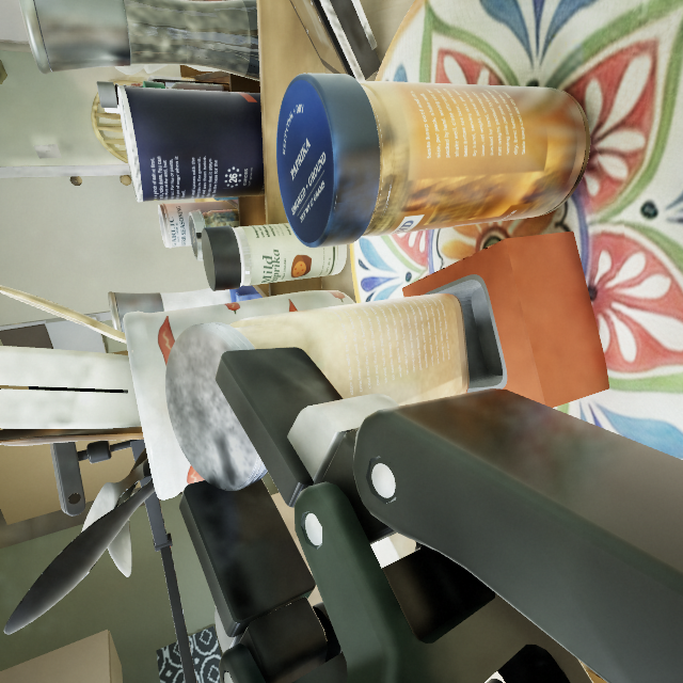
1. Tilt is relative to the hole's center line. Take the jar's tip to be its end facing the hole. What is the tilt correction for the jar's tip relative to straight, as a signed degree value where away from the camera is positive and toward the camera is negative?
-24.0°
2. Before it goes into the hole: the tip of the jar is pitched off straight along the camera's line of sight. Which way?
Away from the lens
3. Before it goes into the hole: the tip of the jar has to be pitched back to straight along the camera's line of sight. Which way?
Toward the lens
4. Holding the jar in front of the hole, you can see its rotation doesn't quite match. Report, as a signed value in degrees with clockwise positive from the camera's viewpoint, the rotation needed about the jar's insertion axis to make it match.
-10.2 degrees
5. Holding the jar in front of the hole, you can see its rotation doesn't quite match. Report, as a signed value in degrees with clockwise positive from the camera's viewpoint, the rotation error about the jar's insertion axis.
+10.2 degrees
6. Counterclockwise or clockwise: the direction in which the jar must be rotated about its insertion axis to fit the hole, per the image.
counterclockwise
